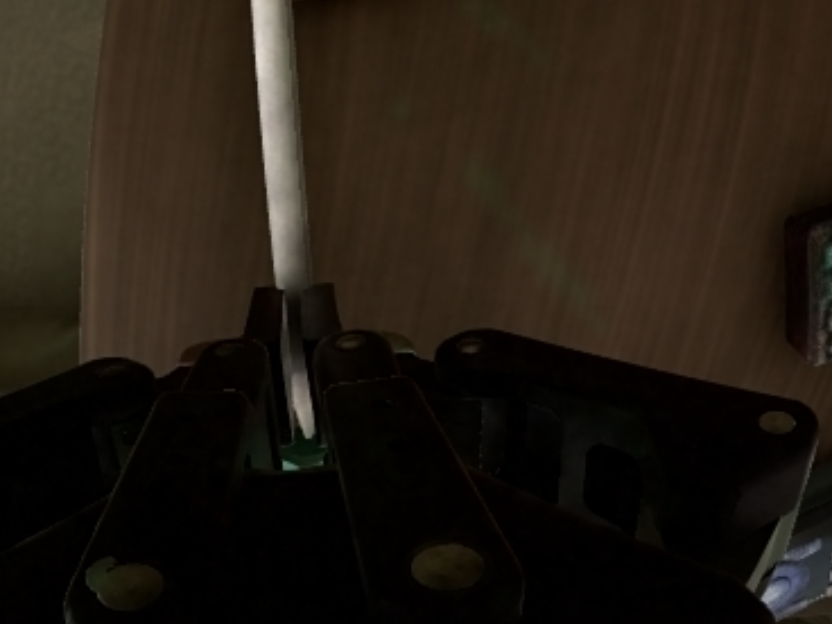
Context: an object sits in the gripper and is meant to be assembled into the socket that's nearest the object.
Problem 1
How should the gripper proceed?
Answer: Move the object 2.0 mm towards the camera. Then push it straight in.
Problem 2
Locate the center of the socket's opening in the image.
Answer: (307, 444)
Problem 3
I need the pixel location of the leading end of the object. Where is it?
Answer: (308, 435)
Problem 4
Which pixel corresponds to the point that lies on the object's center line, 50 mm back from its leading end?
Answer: (290, 238)
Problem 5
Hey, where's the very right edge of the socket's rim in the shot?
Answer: (329, 442)
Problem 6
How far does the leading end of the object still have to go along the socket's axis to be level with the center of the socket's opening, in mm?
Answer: 1.2 mm
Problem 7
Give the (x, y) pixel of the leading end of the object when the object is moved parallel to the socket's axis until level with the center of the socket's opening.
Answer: (309, 439)
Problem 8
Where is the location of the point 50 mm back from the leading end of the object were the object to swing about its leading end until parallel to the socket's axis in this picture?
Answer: (291, 240)
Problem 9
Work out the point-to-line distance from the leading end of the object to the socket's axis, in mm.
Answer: 2.0 mm
